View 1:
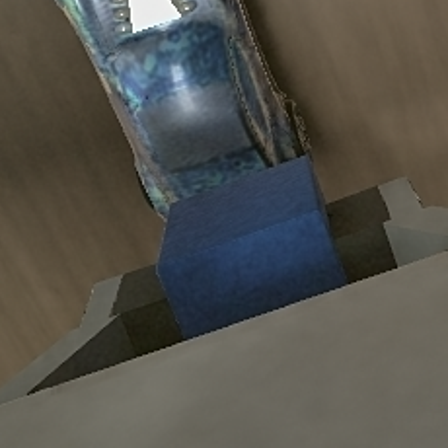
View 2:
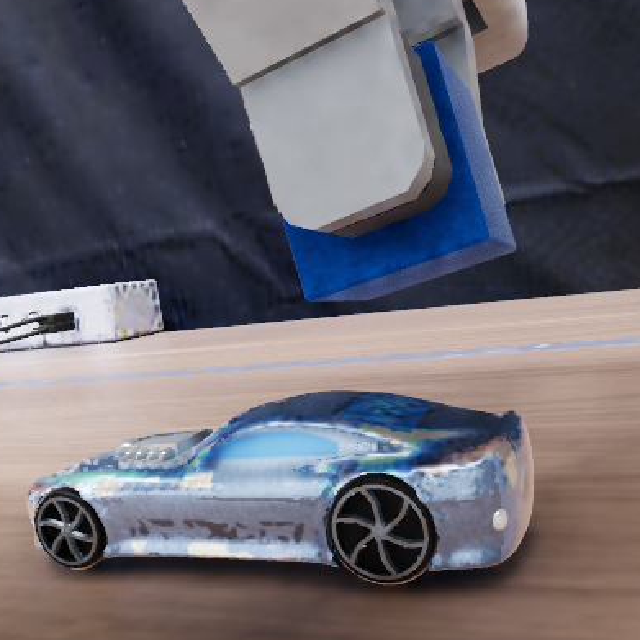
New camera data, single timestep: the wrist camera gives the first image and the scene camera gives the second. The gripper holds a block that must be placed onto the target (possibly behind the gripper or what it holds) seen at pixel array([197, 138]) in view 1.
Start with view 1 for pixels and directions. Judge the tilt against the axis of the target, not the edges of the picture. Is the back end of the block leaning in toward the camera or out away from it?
toward
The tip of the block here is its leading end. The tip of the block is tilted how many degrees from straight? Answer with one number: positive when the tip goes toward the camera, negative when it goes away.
-13°
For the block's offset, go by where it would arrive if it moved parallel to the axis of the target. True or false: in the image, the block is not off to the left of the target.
True
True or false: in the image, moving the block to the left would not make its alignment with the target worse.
True
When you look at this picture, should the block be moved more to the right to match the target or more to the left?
left
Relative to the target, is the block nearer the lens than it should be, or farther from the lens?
Farther
